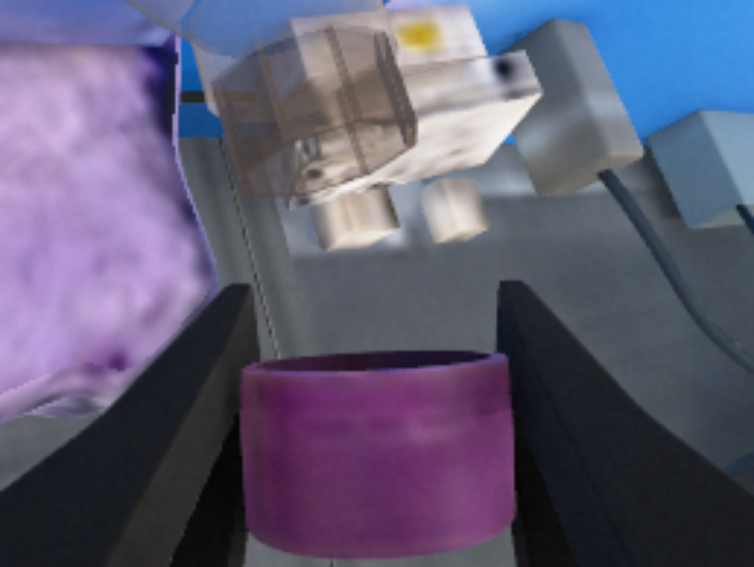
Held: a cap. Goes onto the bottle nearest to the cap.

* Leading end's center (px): (374, 360)
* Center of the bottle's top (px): (330, 160)
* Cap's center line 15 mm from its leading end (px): (380, 504)
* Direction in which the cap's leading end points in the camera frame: [-0.04, -0.97, 0.24]
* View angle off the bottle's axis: 71.9°
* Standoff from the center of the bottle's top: 25 mm
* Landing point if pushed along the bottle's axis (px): (312, 158)
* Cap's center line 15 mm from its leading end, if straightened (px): (417, 500)
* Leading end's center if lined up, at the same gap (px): (391, 357)
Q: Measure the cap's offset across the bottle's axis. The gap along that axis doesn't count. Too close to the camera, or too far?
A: Too close.
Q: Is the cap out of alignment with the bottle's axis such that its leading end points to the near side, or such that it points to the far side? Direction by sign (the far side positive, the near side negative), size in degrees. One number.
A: -10.6
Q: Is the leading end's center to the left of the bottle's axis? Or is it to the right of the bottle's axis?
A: Left
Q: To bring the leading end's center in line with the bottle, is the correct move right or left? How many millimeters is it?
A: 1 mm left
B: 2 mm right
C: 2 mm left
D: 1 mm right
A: B
